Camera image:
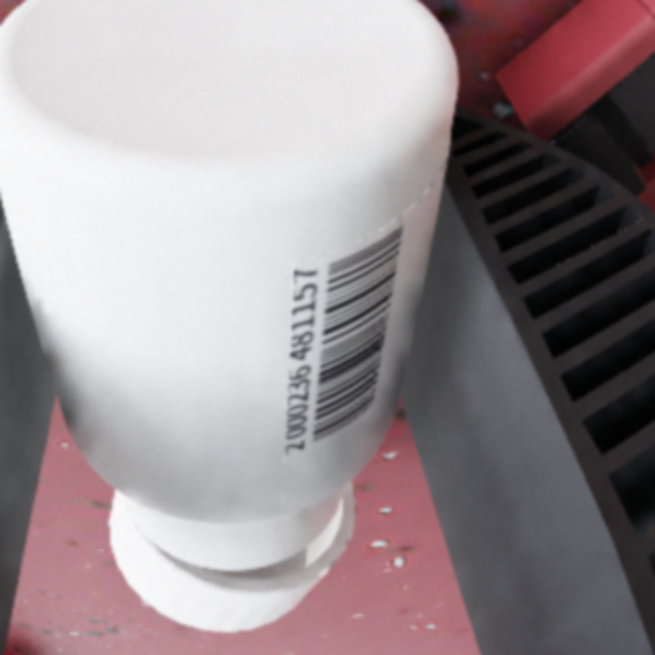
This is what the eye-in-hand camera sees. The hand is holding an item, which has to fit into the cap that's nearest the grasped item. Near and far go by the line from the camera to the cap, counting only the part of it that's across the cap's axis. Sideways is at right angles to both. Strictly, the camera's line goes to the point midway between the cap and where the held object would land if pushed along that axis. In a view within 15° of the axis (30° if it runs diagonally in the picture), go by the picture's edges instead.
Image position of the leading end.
[232, 470]
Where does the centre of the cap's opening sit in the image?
[242, 486]
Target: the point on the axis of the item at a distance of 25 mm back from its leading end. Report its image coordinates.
[226, 336]
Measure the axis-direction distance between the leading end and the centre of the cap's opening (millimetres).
6.9 mm
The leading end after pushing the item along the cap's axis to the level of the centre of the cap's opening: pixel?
[219, 498]
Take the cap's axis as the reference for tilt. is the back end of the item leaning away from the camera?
no
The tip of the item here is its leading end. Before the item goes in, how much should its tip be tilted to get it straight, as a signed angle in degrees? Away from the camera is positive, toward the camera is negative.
-7°
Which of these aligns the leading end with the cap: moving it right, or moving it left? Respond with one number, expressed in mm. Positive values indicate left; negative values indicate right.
-1.9
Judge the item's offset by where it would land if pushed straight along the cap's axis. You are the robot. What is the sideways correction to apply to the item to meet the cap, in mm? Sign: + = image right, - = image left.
+1.9 mm
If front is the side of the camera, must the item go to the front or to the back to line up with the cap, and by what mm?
To the back, 3.3 mm.
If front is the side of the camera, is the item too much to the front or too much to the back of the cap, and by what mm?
Too much to the front, 3.3 mm.
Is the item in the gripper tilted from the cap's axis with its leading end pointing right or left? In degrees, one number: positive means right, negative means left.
+14
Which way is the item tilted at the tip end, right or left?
Right
